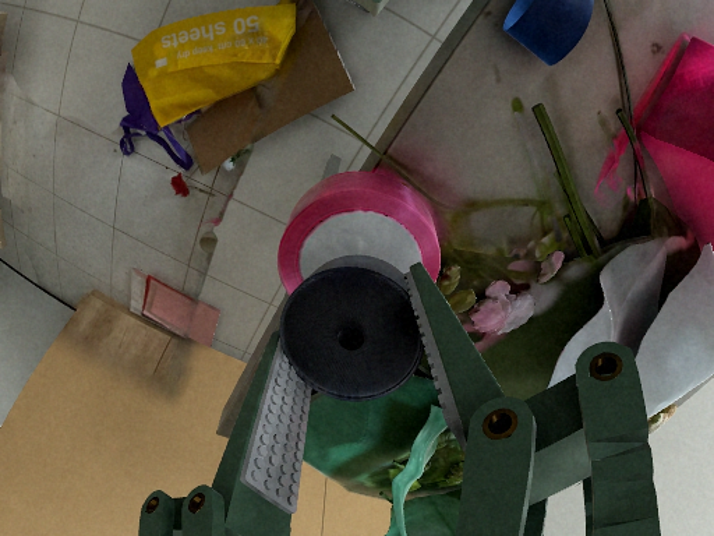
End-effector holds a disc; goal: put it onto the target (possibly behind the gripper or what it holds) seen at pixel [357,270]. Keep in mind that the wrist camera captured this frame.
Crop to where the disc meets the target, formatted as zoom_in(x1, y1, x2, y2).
zoom_in(130, 50, 470, 390)
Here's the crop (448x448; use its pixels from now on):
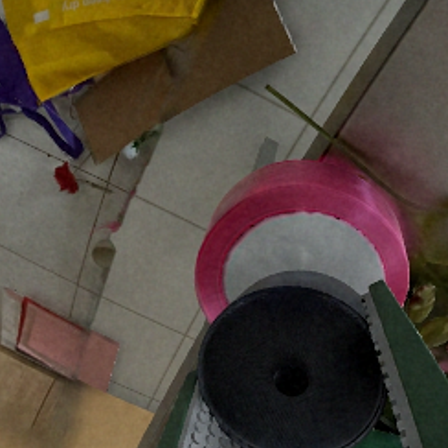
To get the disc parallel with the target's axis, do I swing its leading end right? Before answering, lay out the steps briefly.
Leading end at (300, 352)
20 mm back along its center line: (292, 378)
If it were straight, that would be at (298, 403)
The difference has a component of 7.5 px left
At about 3.7 px/mm, that's 7.5 / 3.7 = 2.0 mm
Its back end leans asin(2.0 / 20) = 6° that way, so its leading end points right
So: No
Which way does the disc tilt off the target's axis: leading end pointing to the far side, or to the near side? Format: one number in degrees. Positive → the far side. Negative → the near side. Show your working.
If it were straight, the disc would be seen about 45° from end-on
It's seen about 21° from end-on
Its back end leans 45 - 21 = 24° to the near side, so its leading end points to the far side
So: +24
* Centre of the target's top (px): (300, 290)
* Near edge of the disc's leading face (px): (307, 270)
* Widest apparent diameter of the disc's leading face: 164 px
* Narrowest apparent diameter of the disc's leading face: 153 px
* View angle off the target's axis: 37 degrees
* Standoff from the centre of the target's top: 31.4 mm
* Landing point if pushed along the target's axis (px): (302, 291)
